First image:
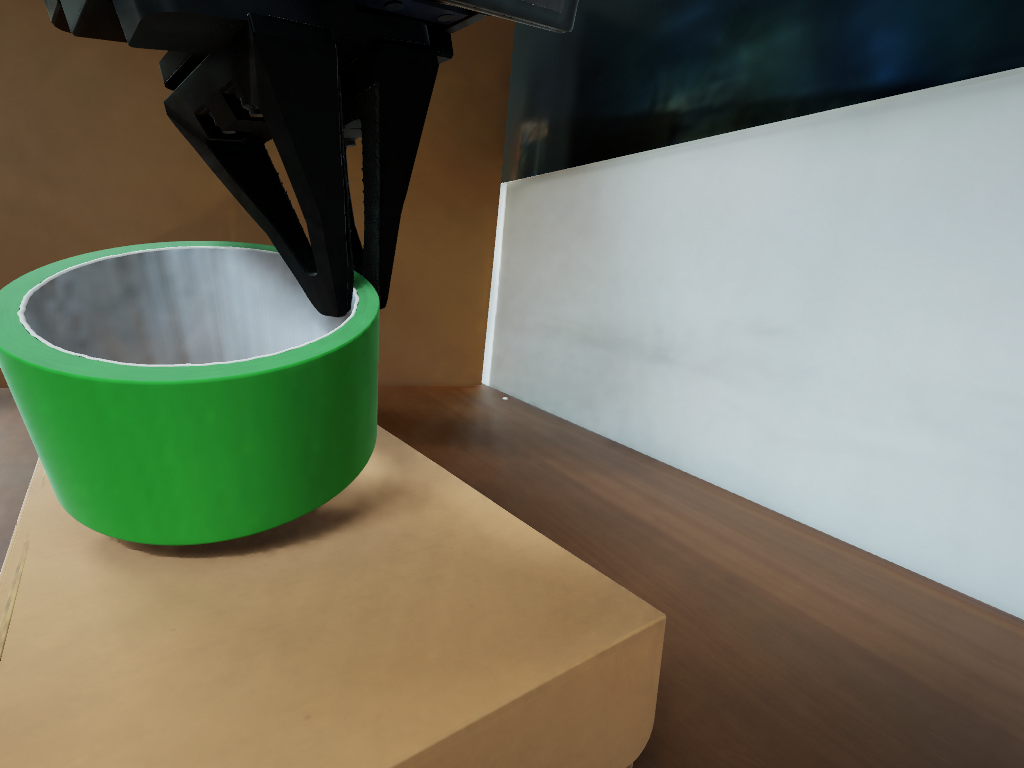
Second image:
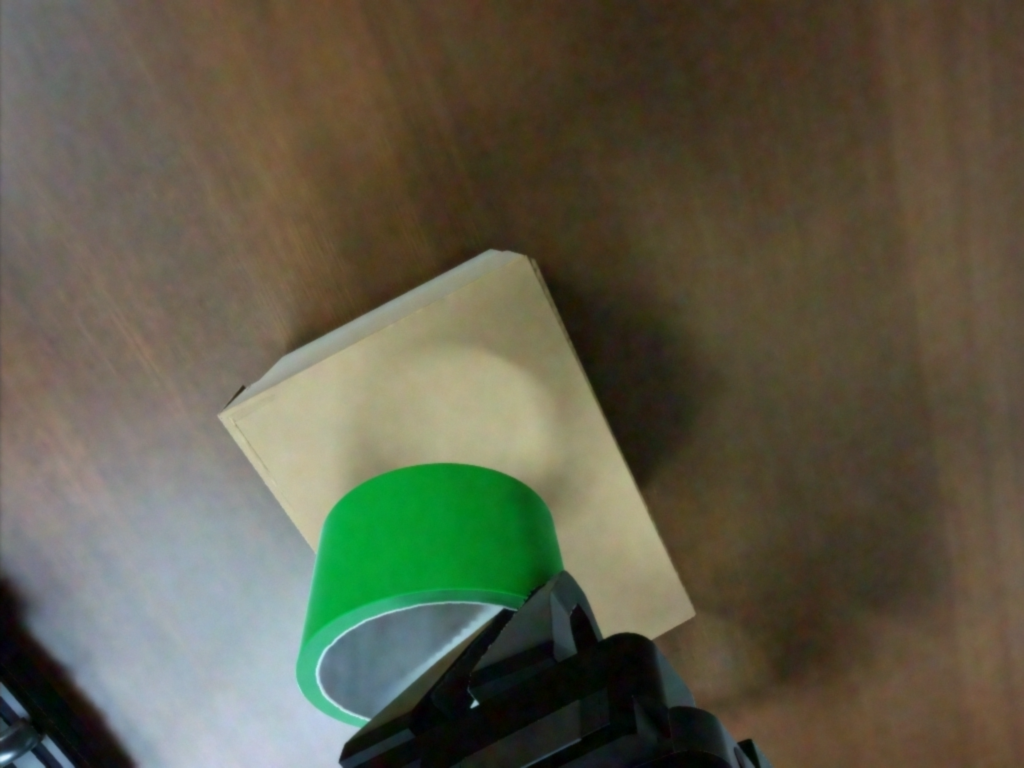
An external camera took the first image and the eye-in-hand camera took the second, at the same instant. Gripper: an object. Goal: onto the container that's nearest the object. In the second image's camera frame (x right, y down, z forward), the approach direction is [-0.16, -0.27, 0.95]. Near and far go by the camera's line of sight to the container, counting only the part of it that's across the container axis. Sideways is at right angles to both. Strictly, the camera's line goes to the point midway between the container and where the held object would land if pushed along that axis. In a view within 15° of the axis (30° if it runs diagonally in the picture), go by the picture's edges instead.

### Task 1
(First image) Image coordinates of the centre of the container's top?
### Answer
(293, 511)

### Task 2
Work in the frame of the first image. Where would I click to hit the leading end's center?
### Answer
(232, 434)

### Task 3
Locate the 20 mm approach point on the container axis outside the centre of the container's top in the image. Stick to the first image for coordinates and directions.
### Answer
(295, 453)

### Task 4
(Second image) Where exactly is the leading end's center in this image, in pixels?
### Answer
(439, 545)

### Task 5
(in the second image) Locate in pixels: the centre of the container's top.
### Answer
(486, 530)

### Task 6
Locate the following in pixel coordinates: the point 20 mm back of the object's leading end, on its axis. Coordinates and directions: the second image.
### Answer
(441, 591)

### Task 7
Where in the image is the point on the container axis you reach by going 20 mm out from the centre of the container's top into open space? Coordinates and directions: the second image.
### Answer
(492, 556)

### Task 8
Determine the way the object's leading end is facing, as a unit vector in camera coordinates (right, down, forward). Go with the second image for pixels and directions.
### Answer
[-0.12, -0.60, 0.79]

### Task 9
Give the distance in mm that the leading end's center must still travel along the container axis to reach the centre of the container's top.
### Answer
22.7 mm

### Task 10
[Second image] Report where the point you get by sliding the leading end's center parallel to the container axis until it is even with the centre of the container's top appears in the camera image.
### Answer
(438, 516)

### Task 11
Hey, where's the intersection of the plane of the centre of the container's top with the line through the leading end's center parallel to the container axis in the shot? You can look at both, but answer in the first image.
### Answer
(231, 499)

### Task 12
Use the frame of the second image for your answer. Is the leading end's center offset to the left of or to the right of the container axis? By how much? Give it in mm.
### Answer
left, 19.7 mm

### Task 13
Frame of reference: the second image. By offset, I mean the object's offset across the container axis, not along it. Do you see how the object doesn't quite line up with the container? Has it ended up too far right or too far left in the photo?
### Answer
It's ended up too far left.

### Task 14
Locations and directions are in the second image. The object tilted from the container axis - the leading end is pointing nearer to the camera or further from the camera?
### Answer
nearer

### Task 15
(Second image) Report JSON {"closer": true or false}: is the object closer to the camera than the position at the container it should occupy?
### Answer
{"closer": true}

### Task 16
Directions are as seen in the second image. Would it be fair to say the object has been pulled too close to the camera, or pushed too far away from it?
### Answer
pulled

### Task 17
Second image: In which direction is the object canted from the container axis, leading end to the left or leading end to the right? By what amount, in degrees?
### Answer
right, 4°

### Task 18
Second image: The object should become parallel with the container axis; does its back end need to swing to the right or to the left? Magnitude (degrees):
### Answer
right, 4°

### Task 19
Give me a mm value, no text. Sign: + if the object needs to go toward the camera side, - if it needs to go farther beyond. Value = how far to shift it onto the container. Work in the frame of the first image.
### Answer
12.9

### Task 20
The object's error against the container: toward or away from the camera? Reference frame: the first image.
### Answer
Away
